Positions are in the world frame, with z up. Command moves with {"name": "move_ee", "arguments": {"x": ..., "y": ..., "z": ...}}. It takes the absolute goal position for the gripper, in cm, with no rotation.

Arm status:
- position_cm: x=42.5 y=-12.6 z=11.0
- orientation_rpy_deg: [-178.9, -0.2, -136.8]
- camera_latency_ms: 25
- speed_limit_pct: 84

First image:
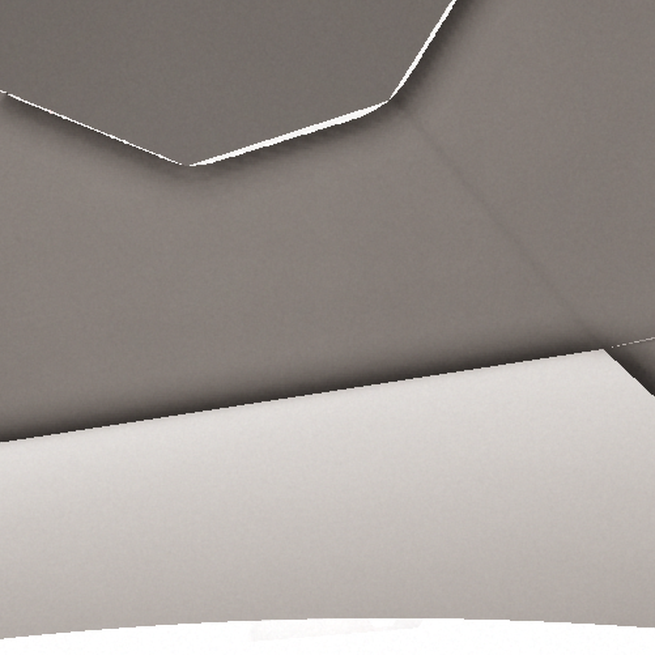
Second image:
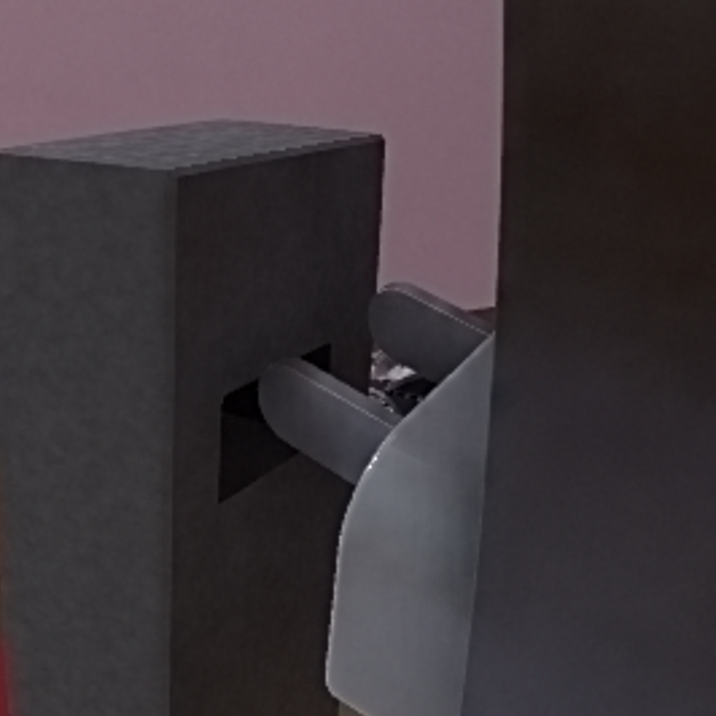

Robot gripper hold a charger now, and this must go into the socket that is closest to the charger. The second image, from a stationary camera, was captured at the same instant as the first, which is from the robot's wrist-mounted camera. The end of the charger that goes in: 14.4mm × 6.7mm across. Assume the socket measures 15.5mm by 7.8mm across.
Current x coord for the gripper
42.5 cm
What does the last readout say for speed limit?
84%
